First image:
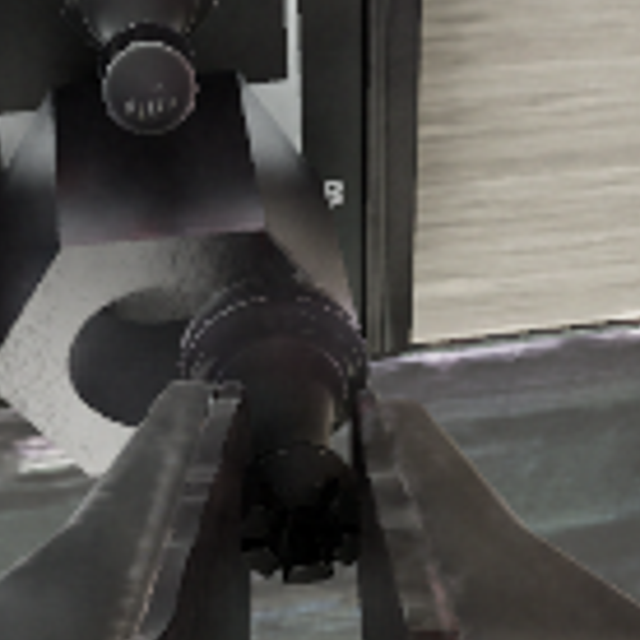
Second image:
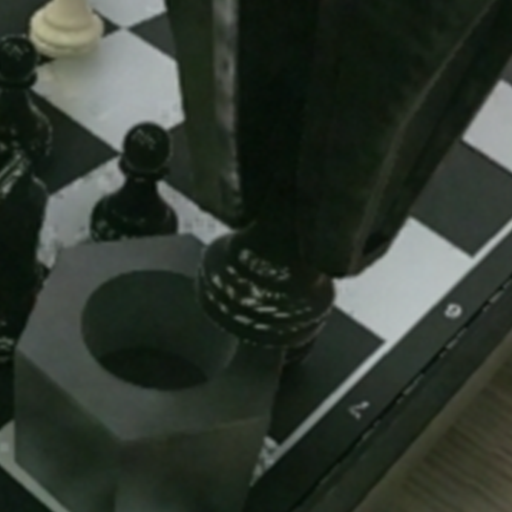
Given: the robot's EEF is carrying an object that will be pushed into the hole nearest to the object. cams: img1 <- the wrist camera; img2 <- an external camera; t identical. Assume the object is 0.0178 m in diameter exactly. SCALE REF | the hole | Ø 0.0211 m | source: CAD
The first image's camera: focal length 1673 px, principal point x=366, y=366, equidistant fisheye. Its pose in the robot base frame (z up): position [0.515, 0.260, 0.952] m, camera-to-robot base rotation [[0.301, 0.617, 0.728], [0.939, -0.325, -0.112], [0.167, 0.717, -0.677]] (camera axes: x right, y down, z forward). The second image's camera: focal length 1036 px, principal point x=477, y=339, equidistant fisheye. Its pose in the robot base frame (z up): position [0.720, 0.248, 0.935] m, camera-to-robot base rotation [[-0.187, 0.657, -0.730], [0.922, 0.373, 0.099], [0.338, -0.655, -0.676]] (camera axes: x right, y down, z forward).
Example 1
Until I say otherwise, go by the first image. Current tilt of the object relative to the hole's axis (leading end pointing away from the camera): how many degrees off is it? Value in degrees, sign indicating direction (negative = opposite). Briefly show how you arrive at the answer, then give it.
Leading end at x=270, y=349
20 mm back along its center line: x=294, y=481
If it were straight, that would be at x=300, y=511
The difference has a component of 26.7 px toward the camera
At about 7.2 px/mm, that's 26.7 / 7.2 = 3.7 mm
Its back end leans asin(3.7 / 20) = 11° that way, so its leading end points away from the camera
Answer: 11
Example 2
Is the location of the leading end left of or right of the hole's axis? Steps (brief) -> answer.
Leading end at x=270, y=349, hole at x=170, y=360
Gap along the axis ≈ 6.9 mm
Pushed straight in, it lands at x=261, y=299
Its miss has a component of 99.0 px right
Scale that way ≈ 10.01 px/mm
Offset = 99.0 / 10.01 = 9.9 mm
Answer: Right
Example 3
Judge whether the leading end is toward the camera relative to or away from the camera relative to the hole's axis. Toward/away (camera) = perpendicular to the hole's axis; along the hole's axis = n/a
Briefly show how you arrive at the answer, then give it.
The first image: leading end at x=270, y=349, hole at x=170, y=360
The second image: leading end at x=258, y=304, hole at x=159, y=326
Let g be the gap along the axis, d the offset away from the first image's camera, and s the offset to the right in the first image
s ≈ 9.9 mm
In the first image it looks 0.1 mm out along the axis: 0.72 g + 0.69 d - 0.03 s = 0.1
In the second image it looks 5.1 mm out along the axis: 0.67 g - 0.63 d - 0.39 s = 5.1
Solving: g = 7.0 mm, d = -6.8 mm
Answer: Toward
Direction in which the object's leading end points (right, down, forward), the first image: [-0.15, -0.58, 0.80]
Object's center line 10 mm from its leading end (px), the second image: x=282, y=241
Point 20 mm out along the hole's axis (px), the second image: x=181, y=213
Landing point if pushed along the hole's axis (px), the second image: x=248, y=339
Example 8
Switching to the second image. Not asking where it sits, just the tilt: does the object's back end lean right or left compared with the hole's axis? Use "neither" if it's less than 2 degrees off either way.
Right
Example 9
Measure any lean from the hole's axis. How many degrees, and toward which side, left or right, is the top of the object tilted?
5 degrees, right
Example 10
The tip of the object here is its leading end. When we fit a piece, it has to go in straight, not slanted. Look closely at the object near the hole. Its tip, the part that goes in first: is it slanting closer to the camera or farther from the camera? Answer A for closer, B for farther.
A
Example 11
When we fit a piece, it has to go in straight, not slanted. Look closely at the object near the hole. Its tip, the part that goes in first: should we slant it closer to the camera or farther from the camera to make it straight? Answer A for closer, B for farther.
B
